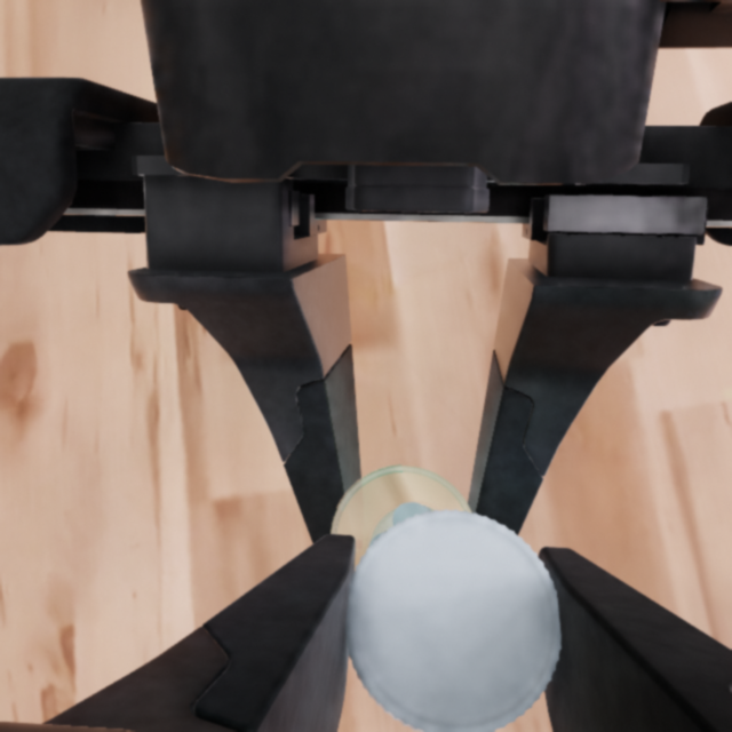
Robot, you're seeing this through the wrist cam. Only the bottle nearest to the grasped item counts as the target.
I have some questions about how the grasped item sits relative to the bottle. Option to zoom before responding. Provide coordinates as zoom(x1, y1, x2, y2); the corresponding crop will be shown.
zoom(190, 292, 630, 732)
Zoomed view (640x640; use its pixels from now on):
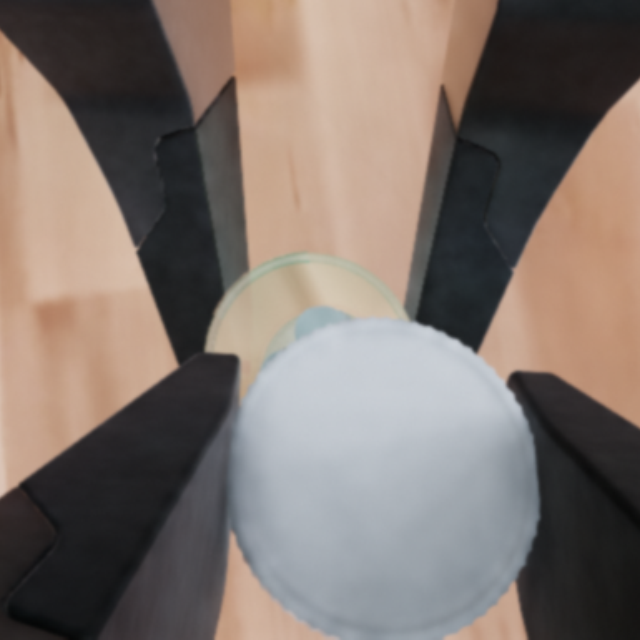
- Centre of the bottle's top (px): (310, 360)
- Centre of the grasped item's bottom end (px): (376, 482)
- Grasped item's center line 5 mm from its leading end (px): (380, 473)
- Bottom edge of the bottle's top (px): (311, 474)
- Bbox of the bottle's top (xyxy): [205, 253, 417, 471]
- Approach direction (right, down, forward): [0.08, 0.26, 0.96]
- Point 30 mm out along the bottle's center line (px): (297, 342)
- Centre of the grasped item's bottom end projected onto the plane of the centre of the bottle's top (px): (372, 471)
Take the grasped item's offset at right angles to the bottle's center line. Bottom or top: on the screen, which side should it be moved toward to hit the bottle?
top
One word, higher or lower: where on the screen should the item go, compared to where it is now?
higher
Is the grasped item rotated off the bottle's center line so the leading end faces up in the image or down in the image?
Down
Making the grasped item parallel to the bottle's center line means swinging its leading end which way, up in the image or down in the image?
Up
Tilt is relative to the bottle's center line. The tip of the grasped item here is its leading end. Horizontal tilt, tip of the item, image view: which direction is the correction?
Right
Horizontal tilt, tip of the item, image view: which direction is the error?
Left
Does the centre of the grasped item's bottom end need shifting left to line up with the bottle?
Yes
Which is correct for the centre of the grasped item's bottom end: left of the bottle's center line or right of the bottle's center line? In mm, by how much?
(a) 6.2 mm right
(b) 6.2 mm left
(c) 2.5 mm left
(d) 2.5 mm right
a
